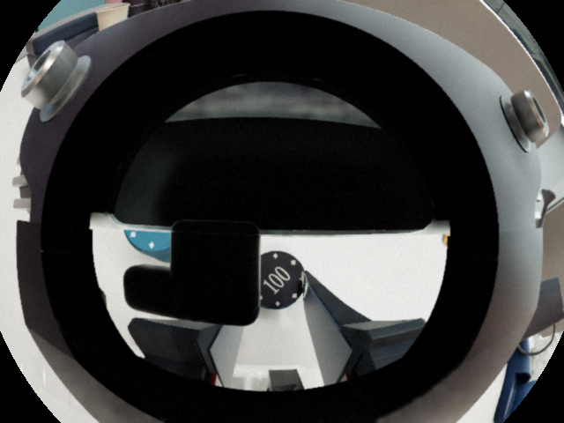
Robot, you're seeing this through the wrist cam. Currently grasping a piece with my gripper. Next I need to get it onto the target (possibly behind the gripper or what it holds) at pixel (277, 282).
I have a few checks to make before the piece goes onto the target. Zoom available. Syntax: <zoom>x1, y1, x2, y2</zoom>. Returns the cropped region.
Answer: <zoom>210, 210, 330, 330</zoom>
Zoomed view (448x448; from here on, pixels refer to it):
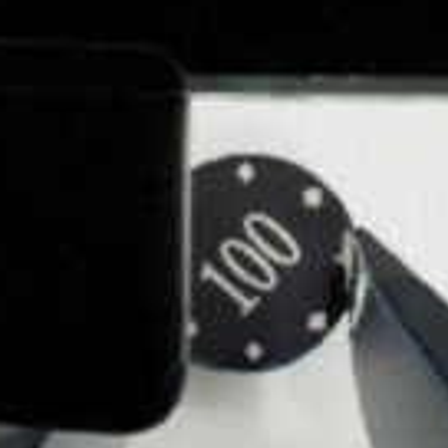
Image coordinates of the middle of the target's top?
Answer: (251, 271)
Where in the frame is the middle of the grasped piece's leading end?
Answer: (249, 260)
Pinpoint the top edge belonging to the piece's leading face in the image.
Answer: (251, 153)
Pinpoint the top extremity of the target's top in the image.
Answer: (252, 175)
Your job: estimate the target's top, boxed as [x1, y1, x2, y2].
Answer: [152, 176, 344, 371]
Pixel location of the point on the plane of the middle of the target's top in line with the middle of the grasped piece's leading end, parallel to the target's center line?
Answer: (233, 269)
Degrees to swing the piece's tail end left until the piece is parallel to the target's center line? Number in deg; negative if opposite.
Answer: -14
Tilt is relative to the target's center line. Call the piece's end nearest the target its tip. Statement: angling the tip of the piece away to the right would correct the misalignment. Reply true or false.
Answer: false
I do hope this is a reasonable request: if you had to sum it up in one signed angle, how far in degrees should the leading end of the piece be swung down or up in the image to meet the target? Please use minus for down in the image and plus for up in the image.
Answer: -24°
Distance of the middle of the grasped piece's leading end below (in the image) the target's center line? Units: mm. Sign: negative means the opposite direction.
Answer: 0
